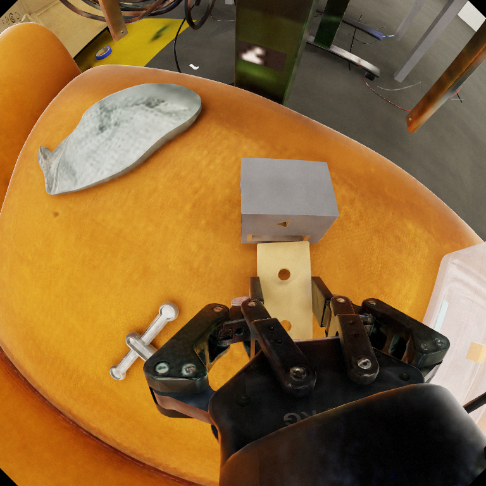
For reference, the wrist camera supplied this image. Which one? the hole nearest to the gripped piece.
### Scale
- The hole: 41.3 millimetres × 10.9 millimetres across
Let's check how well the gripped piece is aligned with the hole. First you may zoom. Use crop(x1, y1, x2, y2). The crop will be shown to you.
crop(200, 190, 330, 320)
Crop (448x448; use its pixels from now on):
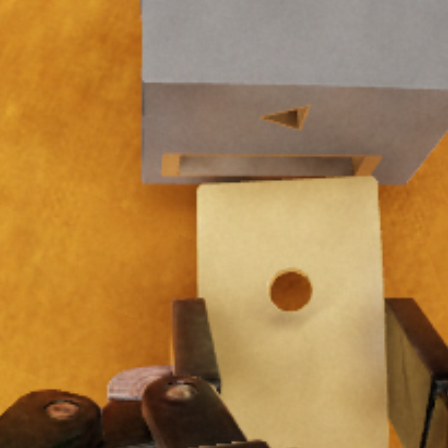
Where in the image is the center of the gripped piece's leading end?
[287, 185]
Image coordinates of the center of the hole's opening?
[271, 166]
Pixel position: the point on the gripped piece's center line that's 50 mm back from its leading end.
[293, 409]
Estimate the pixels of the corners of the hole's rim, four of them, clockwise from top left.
[180, 155], [366, 157], [354, 176], [177, 175]
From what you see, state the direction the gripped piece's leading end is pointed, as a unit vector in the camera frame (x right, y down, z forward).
[0.01, -0.96, 0.27]
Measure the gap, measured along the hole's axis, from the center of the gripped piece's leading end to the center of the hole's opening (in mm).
4 mm
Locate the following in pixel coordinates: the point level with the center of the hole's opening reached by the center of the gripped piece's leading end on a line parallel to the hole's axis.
[286, 170]
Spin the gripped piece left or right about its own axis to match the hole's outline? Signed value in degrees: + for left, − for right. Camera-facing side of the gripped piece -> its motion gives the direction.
-12
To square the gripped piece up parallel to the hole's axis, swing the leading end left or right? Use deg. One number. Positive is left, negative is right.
+1
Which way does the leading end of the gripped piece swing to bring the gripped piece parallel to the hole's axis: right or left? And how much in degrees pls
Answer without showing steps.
Left, 1°
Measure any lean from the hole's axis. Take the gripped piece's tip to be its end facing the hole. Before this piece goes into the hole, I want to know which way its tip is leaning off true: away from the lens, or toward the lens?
Toward the lens
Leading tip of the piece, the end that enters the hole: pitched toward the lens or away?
Toward the lens
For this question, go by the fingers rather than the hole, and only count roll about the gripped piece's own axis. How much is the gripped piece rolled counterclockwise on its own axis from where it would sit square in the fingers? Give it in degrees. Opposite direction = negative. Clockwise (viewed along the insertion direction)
+12
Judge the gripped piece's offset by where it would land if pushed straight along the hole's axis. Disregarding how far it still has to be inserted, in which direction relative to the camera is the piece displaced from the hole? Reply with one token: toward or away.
away
